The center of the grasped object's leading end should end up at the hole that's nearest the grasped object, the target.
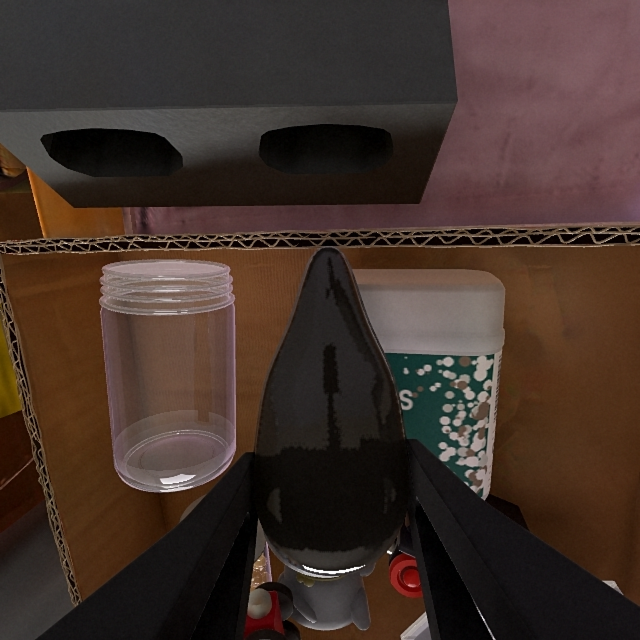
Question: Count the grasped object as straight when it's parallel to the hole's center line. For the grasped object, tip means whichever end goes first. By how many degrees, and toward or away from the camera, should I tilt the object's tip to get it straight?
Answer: 12 degrees, away from the camera.
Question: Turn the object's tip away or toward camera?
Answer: away
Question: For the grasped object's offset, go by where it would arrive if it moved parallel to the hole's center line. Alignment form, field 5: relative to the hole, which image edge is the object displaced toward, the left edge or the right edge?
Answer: Right edge
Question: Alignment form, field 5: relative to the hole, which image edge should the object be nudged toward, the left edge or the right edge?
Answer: Left edge
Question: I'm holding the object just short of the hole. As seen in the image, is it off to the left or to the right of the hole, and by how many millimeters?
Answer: To the right, 0.7 mm
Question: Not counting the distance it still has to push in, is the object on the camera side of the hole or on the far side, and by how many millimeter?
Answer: On the camera side, 2.3 mm.
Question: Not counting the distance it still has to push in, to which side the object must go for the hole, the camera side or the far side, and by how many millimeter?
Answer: To the far side, 2.3 mm.
